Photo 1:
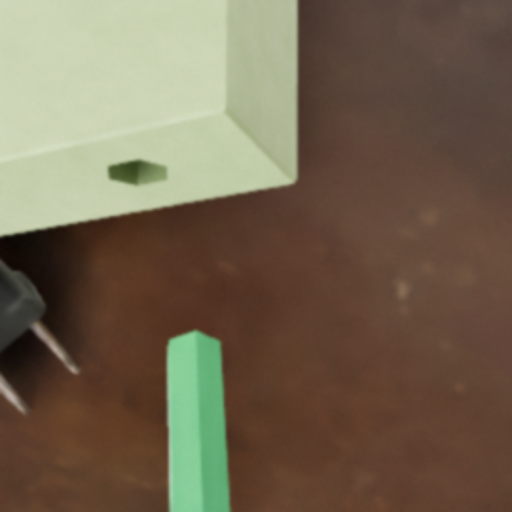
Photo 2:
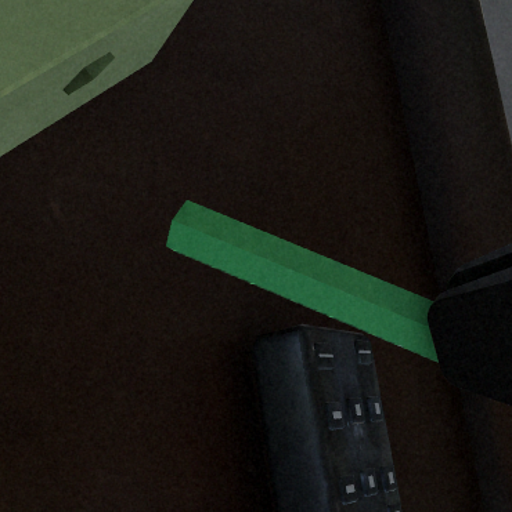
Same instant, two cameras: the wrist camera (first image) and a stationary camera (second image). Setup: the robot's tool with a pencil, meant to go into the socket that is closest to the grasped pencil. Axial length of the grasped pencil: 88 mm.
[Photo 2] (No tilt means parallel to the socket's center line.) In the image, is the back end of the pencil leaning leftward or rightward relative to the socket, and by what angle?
Rightward, 25.7°

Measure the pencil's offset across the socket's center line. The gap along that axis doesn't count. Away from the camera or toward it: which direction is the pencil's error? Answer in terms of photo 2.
Away from the camera.

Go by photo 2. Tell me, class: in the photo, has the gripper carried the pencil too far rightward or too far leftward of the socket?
It has carried it too far leftward.

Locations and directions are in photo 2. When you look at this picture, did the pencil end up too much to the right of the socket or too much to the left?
left

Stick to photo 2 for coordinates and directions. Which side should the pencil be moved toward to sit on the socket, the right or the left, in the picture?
right

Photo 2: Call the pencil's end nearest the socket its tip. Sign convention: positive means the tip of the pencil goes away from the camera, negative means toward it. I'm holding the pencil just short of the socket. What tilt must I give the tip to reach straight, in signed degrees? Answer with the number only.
-17.4

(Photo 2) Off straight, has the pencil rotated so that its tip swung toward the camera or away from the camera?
Away from the camera

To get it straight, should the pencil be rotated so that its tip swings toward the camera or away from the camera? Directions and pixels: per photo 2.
Toward the camera
